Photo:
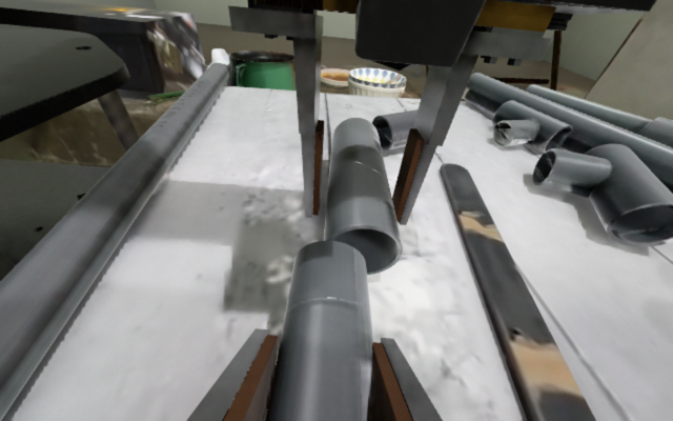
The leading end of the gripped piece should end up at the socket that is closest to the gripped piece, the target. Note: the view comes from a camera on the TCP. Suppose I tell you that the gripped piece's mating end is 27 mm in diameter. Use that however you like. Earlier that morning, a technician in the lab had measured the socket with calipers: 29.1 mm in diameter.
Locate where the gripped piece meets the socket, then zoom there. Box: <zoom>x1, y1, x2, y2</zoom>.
<zoom>140, 111, 450, 421</zoom>
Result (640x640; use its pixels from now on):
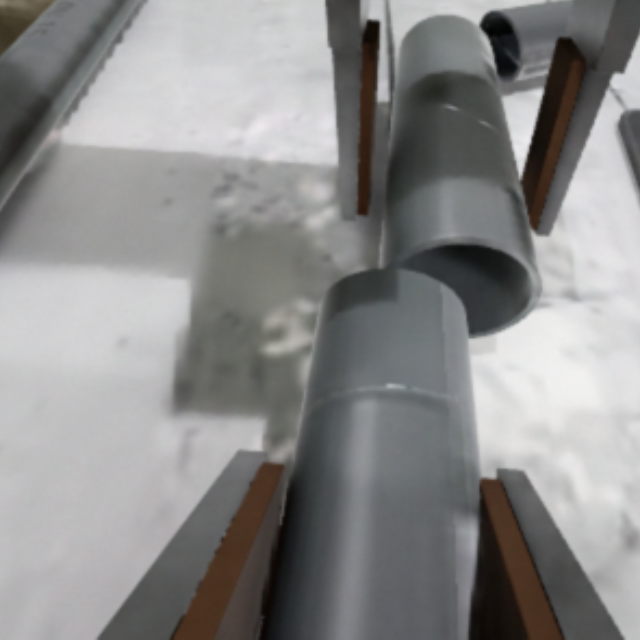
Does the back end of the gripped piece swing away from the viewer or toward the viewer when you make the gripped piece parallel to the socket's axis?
away
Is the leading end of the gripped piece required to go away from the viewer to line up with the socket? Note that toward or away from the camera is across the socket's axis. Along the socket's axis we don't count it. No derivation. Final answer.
yes
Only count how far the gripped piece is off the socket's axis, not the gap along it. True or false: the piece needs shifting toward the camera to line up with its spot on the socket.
False
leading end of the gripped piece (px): (392,319)
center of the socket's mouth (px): (458,291)
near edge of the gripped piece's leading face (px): (389,267)
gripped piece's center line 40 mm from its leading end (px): (373,580)
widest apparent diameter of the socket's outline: 146 px
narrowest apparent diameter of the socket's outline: 90 px
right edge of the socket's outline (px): (532,292)
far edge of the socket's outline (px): (455,333)
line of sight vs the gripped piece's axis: 52.0°
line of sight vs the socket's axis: 52.5°
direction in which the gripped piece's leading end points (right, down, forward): [0.04, -0.64, 0.77]
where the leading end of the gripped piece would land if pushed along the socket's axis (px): (394,276)
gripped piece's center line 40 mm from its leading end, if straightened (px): (377,585)
